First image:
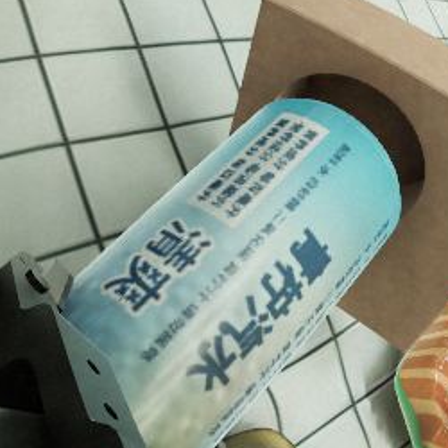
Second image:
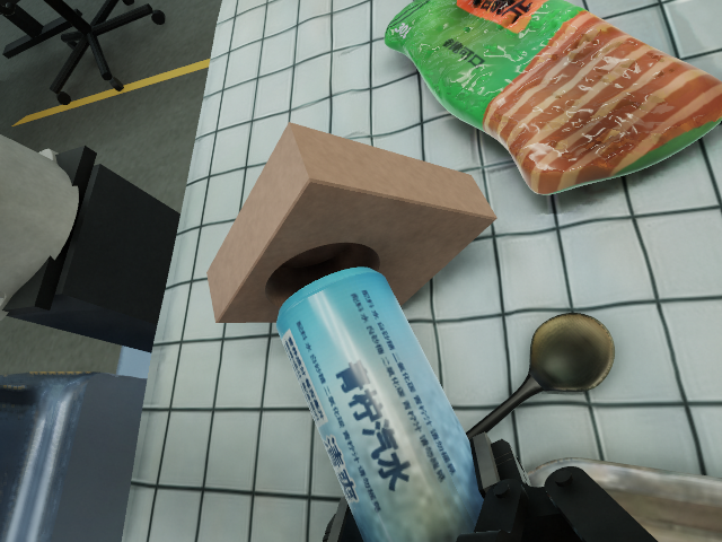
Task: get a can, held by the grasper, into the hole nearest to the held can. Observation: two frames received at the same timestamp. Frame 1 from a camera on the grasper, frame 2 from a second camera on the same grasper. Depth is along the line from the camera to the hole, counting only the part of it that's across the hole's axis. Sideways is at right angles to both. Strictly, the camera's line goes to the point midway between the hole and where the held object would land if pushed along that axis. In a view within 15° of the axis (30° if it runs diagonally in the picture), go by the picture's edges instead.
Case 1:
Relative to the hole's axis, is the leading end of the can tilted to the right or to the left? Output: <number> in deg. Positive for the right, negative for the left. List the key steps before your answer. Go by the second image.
Leading end at (327, 293)
50 mm back along its center line: (375, 397)
If it were straight, that would be at (362, 399)
The difference has a component of 13.1 px to the right
At about 2.46 px/mm, that's 13.1 / 2.46 = 5.3 mm
Its back end leans asin(5.3 / 50) = 6° that way, so its leading end points to the left
Final answer: -6

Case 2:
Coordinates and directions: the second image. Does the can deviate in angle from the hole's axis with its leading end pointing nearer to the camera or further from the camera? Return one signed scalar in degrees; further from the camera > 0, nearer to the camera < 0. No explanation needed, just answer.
-10
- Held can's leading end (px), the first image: (332, 165)
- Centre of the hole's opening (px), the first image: (342, 154)
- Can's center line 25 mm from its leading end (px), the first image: (283, 216)
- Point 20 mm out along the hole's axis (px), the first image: (313, 187)
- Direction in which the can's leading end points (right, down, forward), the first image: [0.66, -0.67, 0.33]
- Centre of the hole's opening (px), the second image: (324, 279)
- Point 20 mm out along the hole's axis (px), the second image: (336, 316)
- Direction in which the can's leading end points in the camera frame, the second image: [-0.42, -0.85, 0.32]
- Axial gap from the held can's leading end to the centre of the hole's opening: 7.9 mm
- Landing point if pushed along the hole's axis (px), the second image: (322, 279)
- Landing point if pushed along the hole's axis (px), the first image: (342, 152)
